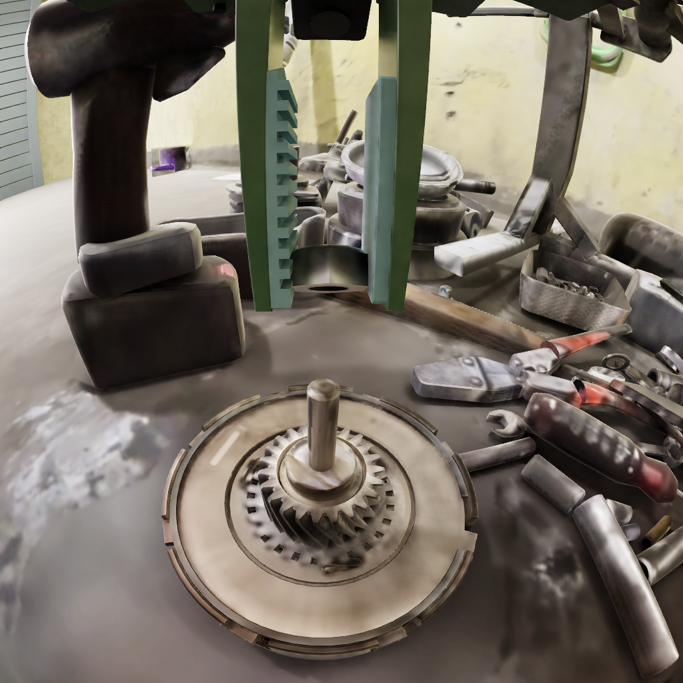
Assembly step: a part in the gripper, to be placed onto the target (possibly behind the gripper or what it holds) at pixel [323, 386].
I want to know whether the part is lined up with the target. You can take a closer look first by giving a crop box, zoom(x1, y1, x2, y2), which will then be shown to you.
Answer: zoom(240, 220, 460, 440)
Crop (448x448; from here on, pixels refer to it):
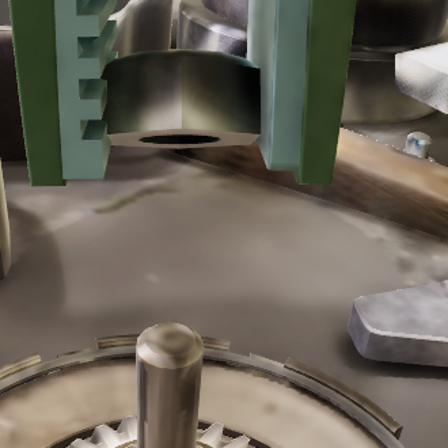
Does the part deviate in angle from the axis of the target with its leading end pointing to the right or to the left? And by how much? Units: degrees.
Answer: Right, 3°
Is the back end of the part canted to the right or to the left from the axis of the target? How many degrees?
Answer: Left, 3°
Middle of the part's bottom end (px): (180, 139)
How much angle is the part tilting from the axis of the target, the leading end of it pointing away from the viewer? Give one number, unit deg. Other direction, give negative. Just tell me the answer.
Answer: -32
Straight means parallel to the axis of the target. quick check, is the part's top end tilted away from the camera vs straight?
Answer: yes
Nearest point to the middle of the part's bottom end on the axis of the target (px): (178, 140)
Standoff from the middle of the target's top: 29 mm
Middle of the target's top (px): (170, 339)
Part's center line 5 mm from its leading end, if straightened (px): (182, 98)
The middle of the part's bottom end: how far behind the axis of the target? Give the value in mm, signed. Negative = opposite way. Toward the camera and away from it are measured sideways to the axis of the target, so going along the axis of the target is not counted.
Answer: 0
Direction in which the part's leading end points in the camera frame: [0.01, 1.00, 0.04]
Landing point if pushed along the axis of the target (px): (171, 338)
